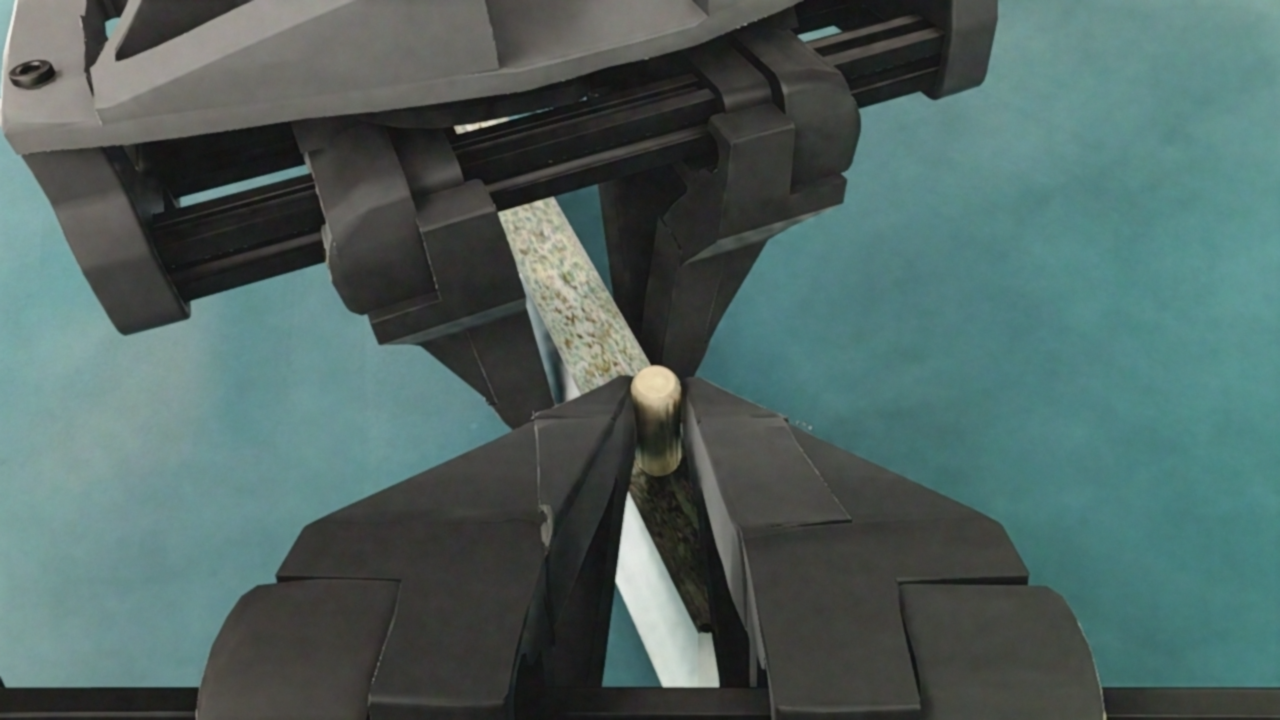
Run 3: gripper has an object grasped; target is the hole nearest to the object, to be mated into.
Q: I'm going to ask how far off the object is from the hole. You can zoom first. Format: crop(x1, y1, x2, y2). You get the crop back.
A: crop(590, 330, 790, 530)
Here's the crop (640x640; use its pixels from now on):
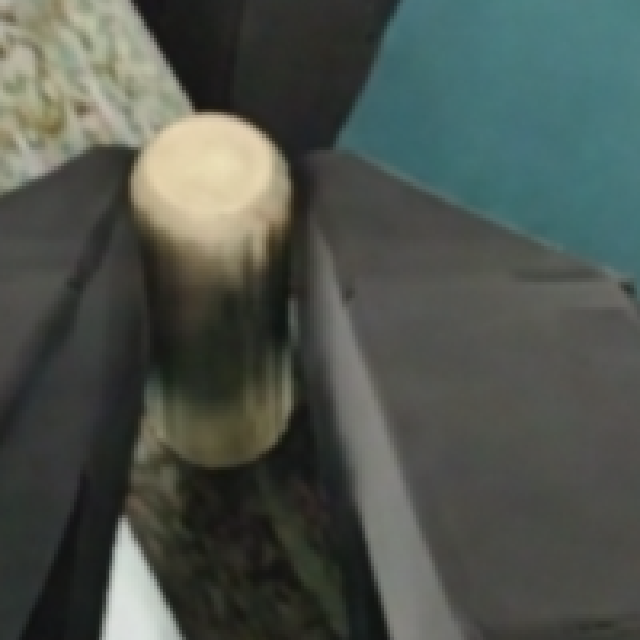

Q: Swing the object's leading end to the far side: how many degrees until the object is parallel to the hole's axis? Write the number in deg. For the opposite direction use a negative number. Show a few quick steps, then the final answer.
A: Leading end at (218, 422)
20 mm back along its center line: (211, 214)
If it were straight, that would be at (206, 183)
The difference has a component of 29.5 px to the near side
At about 14.66 px/mm, that's 29.5 / 14.66 = 2.0 mm
Its upper end leans asin(2.0 / 20) = 6° that way, so its leading end points to the far side
Answer: -6

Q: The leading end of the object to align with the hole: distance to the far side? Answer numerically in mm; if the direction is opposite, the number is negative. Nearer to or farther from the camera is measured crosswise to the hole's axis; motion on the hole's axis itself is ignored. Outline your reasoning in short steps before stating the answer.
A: Leading end at (218, 422), hole at (217, 407)
Gap along the axis ≈ 2.7 mm
Pushed straight in, it lands at (220, 451)
Its miss has a component of 43.9 px to the near side
Scale that way ≈ 14.06 px/mm
Offset = 43.9 / 14.06 = 3.1 mm
Answer: 3.1

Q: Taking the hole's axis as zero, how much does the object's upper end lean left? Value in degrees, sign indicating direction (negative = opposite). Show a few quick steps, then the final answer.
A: Leading end at (218, 422)
20 mm back along its center line: (211, 214)
If it were straight, that would be at (206, 183)
The difference has a component of 3.7 px right
At about 19.59 px/mm, that's 3.7 / 19.59 = 0.2 mm
Its upper end leans asin(0.2 / 20) = 1° that way, so its leading end points left
Answer: -1
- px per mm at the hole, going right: 17.5
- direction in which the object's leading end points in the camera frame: [0.03, 0.61, 0.79]
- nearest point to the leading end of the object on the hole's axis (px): (216, 378)
